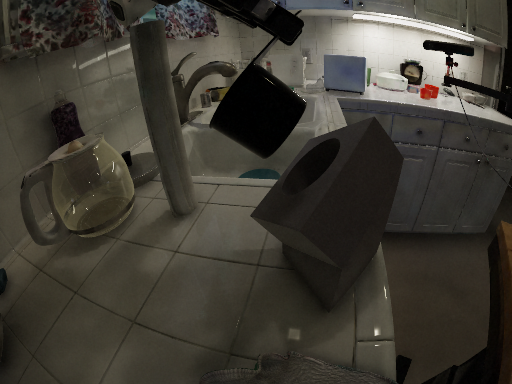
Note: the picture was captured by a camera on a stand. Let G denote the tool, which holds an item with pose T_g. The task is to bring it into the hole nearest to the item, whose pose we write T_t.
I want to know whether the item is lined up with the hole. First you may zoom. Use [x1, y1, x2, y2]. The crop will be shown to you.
[180, 20, 400, 240]
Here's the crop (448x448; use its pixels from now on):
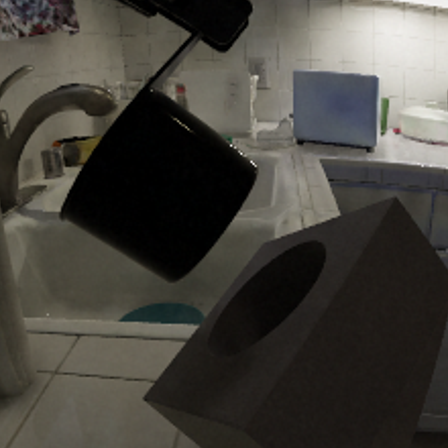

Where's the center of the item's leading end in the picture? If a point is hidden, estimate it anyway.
x=215, y=225

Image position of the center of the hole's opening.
x=264, y=296

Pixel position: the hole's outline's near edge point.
x=284, y=320

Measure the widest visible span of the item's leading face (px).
147

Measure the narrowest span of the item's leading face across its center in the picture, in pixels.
21

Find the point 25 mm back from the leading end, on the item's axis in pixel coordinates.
x=171, y=194

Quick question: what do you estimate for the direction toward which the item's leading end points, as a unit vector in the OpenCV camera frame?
[0.82, 0.54, 0.18]

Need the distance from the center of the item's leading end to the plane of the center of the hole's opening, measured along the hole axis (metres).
0.038

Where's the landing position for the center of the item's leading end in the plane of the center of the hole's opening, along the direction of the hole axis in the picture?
x=270, y=281

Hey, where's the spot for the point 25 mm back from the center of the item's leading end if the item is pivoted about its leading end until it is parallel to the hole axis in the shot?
x=177, y=188

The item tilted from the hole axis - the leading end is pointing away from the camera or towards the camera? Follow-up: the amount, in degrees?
1 degree towards

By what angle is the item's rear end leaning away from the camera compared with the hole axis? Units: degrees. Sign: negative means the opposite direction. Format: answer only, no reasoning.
1

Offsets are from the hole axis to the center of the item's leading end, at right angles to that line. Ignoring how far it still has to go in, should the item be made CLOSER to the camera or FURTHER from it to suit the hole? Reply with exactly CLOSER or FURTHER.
CLOSER

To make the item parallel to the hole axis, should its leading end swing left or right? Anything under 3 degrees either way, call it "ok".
Left

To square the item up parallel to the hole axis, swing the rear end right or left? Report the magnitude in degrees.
9 degrees right
